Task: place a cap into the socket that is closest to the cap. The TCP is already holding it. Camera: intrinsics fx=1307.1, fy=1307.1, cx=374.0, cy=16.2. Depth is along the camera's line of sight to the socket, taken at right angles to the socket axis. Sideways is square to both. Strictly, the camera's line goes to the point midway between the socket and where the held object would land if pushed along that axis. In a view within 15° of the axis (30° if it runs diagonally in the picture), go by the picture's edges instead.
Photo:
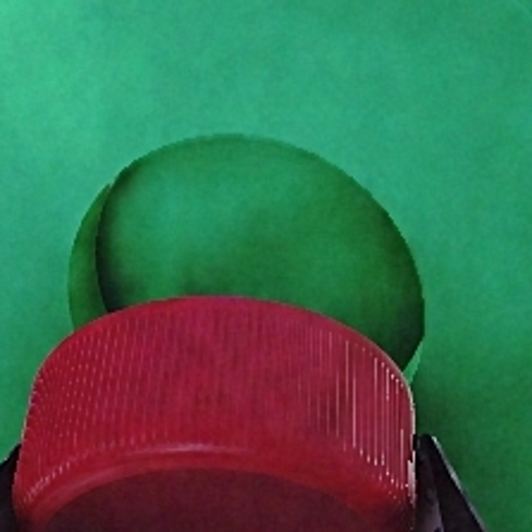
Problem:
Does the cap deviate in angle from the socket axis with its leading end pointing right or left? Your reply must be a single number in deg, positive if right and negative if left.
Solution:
-19

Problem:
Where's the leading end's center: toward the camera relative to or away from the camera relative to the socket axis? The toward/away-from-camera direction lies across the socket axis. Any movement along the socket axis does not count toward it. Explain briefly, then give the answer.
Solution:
Leading end at x=224, y=415, socket at x=242, y=307
Gap along the axis ≈ 14.4 mm
Pushed straight in, it lands at x=264, y=331
Its miss has a component of 10.8 px away from the camera
Scale that way ≈ 9.68 px/mm
Offset = 10.8 / 9.68 = 1.1 mm
Final answer: Away

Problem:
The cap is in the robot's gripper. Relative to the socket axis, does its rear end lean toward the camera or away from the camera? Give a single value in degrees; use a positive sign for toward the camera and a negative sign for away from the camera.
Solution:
-20
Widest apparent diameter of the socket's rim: 366 px
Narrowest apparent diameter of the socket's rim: 324 px
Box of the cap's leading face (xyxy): [30, 296, 413, 514]
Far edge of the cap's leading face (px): x=154, y=505
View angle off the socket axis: 30 degrees
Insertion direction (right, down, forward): [0.15, -0.24, 0.96]
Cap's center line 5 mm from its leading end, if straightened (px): x=207, y=449
